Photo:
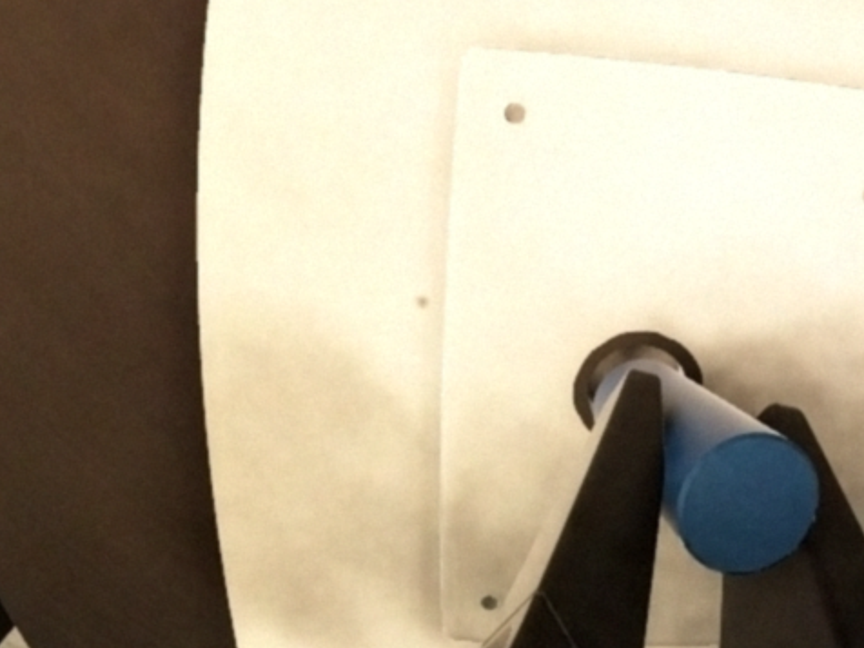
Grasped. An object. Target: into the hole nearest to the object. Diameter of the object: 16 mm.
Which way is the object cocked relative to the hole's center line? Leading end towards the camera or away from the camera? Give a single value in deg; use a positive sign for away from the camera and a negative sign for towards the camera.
7.0
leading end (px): (641, 407)
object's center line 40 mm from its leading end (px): (723, 481)
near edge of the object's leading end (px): (624, 362)
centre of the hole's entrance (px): (637, 392)
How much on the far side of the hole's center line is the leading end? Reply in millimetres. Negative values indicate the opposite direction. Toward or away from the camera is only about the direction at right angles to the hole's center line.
-0.1
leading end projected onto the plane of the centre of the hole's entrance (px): (636, 392)
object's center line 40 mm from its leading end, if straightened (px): (685, 535)
